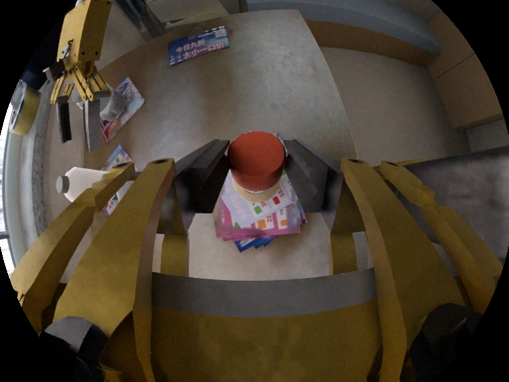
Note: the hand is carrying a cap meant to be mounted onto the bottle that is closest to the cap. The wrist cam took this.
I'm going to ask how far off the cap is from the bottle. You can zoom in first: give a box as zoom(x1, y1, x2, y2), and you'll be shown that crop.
zoom(200, 110, 300, 210)
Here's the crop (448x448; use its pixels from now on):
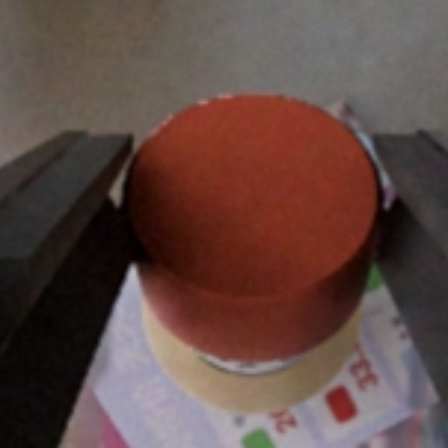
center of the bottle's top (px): (252, 287)
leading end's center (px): (253, 254)
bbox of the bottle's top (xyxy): [167, 204, 336, 372]
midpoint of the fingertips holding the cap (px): (253, 190)
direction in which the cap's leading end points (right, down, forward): [0.02, 0.39, 0.92]
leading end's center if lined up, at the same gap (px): (252, 269)
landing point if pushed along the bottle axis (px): (253, 275)

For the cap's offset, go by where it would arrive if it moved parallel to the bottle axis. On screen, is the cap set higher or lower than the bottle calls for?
higher

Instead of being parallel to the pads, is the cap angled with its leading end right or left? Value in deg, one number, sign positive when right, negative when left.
1

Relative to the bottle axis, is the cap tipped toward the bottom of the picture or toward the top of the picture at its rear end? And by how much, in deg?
up, 22°

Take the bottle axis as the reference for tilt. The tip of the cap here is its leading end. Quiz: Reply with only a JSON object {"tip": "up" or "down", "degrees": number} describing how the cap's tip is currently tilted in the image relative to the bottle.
{"tip": "down", "degrees": 22}
